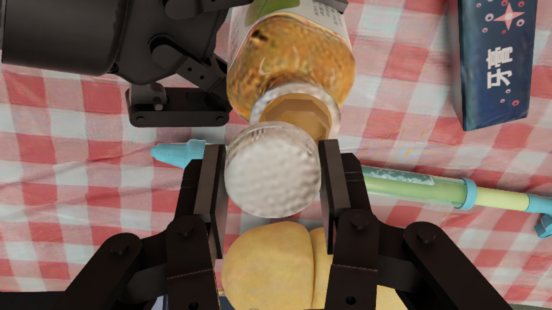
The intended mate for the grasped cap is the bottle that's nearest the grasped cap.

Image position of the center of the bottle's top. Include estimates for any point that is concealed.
[296, 137]

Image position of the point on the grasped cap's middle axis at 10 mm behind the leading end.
[272, 177]

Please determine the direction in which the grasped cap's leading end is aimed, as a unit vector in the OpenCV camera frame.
[-0.01, -0.56, 0.83]

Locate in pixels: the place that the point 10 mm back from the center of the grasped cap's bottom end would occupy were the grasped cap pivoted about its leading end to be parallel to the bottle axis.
[273, 178]

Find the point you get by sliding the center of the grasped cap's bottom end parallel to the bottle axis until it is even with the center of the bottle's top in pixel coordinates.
[270, 115]

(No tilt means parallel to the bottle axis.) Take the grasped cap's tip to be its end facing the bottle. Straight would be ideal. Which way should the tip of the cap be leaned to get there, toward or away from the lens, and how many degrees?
Toward the lens, 5°

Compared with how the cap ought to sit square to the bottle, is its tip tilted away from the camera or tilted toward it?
Away from the camera

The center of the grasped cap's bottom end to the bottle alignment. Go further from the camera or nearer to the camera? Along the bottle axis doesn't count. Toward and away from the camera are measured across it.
Further

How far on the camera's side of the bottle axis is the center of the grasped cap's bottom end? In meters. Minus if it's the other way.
0.0129
